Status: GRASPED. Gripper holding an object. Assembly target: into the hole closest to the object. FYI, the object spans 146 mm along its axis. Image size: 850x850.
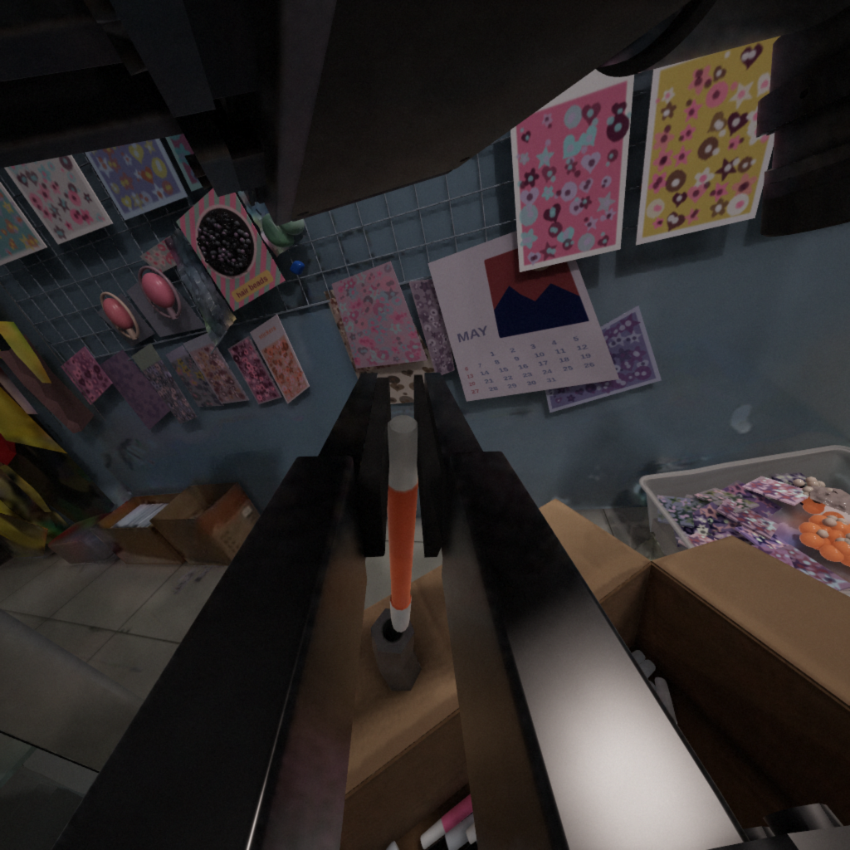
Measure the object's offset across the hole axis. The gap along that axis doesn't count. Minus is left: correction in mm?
-4.3 mm
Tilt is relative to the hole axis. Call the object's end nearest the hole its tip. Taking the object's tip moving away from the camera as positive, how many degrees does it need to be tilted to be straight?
-9°
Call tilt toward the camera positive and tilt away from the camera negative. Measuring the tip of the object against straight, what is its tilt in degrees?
-9°
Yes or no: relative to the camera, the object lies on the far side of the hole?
No
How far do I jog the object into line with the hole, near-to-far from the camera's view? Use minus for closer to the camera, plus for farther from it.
+9.7 mm
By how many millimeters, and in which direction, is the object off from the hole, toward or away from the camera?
9.7 mm toward the camera
